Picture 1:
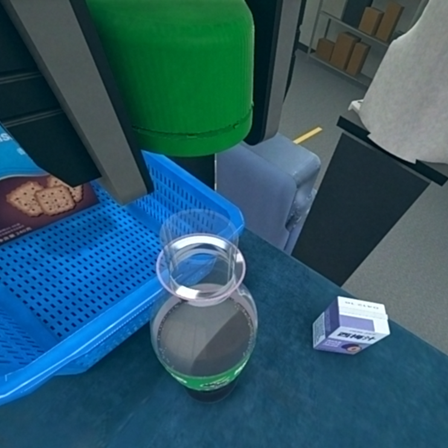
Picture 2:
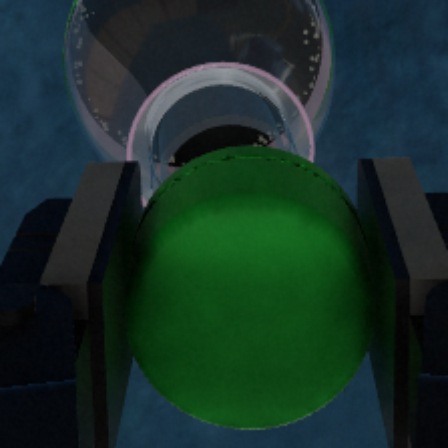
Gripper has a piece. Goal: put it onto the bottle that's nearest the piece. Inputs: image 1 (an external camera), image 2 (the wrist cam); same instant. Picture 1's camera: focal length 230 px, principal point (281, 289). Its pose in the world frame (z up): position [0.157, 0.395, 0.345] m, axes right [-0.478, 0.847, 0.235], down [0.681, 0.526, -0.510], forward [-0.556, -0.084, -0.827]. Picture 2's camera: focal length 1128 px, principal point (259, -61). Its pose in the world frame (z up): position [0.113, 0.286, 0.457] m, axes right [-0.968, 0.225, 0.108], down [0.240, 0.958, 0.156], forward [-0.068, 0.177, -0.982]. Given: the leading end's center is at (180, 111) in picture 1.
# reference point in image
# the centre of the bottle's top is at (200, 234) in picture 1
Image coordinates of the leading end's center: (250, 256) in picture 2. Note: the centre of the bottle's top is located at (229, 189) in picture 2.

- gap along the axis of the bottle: 34 mm

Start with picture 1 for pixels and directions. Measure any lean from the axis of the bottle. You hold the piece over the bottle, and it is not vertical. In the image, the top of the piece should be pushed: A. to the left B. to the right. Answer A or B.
B
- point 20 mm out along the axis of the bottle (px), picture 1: (196, 180)
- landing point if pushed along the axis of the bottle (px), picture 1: (193, 227)
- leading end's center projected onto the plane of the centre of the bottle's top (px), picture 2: (228, 165)
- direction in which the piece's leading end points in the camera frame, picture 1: [-0.17, 0.45, 0.88]
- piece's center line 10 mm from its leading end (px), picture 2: (249, 292)
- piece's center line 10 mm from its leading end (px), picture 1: (168, 48)
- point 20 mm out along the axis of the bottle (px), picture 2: (240, 241)

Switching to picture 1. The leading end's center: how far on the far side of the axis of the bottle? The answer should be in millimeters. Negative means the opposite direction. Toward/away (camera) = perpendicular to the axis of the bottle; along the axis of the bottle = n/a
+3

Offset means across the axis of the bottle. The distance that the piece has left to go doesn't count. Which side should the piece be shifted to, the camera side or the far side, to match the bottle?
The camera side, 3 mm.

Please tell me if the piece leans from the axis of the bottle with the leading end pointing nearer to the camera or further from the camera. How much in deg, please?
further, 3.2 degrees

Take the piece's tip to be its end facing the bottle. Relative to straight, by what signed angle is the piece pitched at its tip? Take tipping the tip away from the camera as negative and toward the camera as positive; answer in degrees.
-3.2°

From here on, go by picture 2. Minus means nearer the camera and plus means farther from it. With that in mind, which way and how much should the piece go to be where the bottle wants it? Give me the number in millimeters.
+4 mm
